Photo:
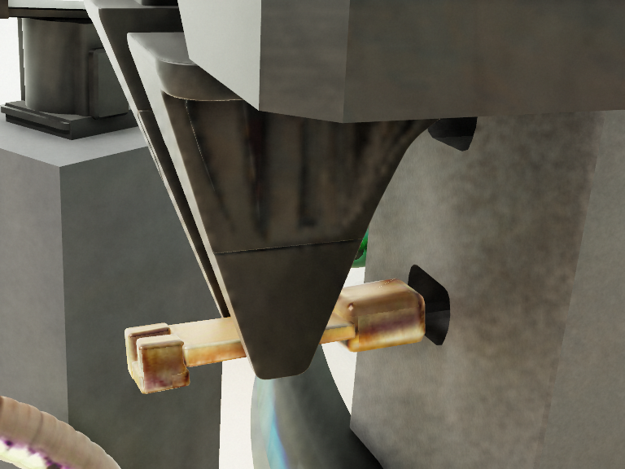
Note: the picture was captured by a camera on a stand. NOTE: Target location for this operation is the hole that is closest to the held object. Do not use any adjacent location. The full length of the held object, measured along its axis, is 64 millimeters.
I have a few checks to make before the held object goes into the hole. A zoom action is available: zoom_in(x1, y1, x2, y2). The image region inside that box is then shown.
zoom_in(130, 109, 490, 469)
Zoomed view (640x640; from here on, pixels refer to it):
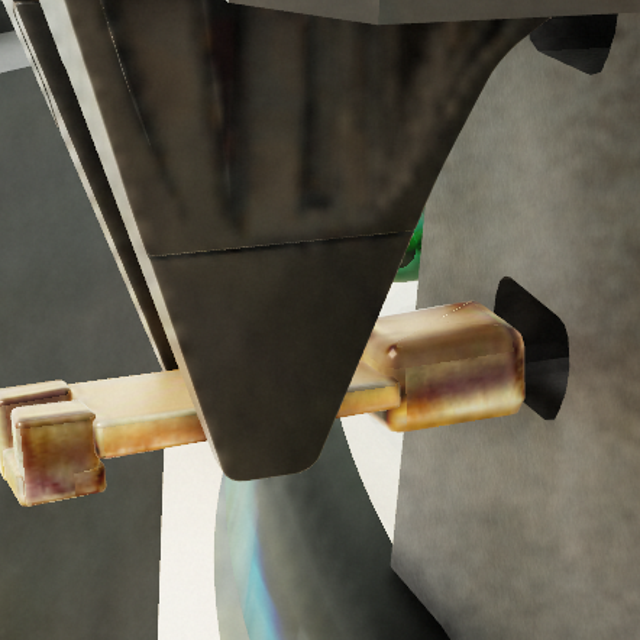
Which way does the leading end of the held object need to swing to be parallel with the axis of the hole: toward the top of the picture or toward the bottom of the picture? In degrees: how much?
Down, 1°
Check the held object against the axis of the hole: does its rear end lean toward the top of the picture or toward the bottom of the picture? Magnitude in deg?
Down, 1°
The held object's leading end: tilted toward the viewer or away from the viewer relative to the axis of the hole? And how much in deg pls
Toward, 5°
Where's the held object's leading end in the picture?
[506, 354]
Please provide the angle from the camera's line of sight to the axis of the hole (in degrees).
59°
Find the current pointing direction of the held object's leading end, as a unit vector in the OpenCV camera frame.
[0.93, -0.11, 0.34]
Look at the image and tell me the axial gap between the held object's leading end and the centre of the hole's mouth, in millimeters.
3.4 mm
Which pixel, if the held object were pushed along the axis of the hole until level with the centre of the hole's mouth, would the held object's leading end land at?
[529, 350]
